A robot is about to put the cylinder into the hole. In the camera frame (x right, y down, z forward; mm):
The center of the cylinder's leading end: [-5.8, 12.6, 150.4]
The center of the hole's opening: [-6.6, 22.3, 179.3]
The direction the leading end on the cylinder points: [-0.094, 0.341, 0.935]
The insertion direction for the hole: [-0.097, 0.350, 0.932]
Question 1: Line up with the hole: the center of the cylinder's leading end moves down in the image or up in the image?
up
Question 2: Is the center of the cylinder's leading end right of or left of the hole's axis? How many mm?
2.2 mm left
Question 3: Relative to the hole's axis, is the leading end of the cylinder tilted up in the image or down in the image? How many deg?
1 degree up
